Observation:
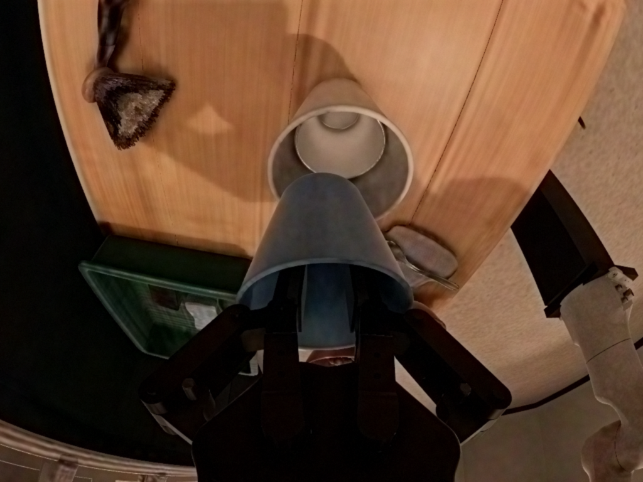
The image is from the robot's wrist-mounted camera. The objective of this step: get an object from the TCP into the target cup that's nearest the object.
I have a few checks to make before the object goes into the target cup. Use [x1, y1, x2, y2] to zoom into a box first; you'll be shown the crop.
[140, 50, 510, 420]
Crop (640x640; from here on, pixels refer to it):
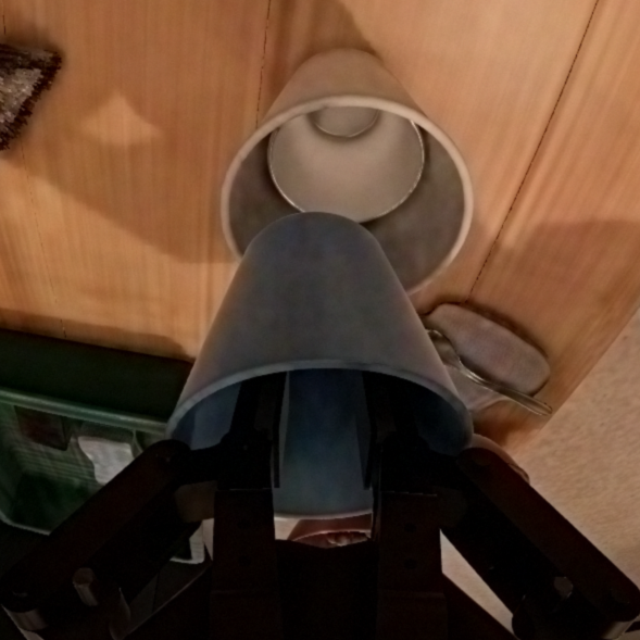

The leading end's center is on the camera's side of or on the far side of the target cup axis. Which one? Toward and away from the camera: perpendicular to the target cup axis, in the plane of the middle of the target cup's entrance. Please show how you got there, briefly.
Leading end at (313, 266), target cup at (346, 219)
Gap along the axis ≈ 6.5 mm
Pushed straight in, it lands at (314, 255)
Its miss has a component of 36.1 px away from the camera
Scale that way ≈ 2.17 px/mm
Offset = 36.1 / 2.17 = 16.6 mm
Answer: Far side

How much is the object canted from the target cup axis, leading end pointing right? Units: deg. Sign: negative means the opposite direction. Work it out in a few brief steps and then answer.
Leading end at (313, 266)
50 mm back along its center line: (316, 373)
If it were straight, that would be at (307, 374)
The difference has a component of 9.0 px right
At about 3.32 px/mm, that's 9.0 / 3.32 = 2.7 mm
Its rear end leans asin(2.7 / 50) = 3° that way, so its leading end points left
Answer: -3

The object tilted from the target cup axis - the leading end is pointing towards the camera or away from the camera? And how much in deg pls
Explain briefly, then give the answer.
If it were straight, the object would be seen about 40° from end-on
It's seen about 40° from end-on
Its rear end leans 40 - 40 = 0°
Answer: 0°

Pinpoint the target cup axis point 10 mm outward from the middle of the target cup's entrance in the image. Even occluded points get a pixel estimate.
(347, 236)
